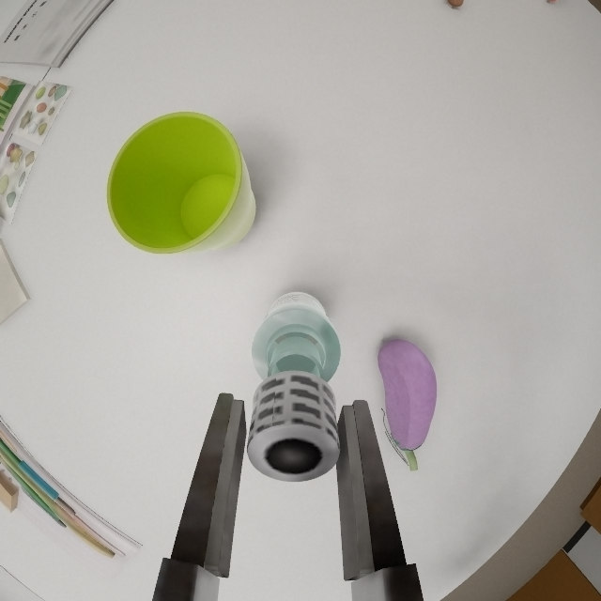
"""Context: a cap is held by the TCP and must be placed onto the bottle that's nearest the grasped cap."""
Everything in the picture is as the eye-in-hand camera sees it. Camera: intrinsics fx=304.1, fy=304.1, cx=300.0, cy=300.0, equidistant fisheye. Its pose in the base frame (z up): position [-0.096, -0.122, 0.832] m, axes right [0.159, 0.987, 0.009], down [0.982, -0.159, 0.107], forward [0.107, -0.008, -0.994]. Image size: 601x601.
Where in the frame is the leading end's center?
[294, 404]

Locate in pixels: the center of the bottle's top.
[295, 377]

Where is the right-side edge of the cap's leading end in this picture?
[335, 404]

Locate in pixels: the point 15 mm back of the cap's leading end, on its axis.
[293, 436]

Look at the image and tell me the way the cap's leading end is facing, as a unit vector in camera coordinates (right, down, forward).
[0.00, -0.34, 0.94]

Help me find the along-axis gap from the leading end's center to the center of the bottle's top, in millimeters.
10 mm

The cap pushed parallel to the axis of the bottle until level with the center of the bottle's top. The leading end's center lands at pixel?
[294, 393]

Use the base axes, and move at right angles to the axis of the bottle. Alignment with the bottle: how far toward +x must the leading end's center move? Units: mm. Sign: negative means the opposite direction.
-6

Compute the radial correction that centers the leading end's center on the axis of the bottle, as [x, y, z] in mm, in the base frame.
[-6.0, 1.4, 0.0]

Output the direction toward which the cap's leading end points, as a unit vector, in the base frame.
[-0.23, 0.04, -0.97]

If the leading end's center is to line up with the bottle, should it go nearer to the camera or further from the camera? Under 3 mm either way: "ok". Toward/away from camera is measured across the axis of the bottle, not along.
nearer

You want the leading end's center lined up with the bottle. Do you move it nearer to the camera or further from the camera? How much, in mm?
nearer, 6 mm

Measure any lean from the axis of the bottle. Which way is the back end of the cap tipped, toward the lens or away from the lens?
Away from the lens

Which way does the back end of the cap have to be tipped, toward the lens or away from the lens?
Toward the lens

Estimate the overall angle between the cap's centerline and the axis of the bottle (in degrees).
14°

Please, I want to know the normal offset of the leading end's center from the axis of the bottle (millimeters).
6 mm
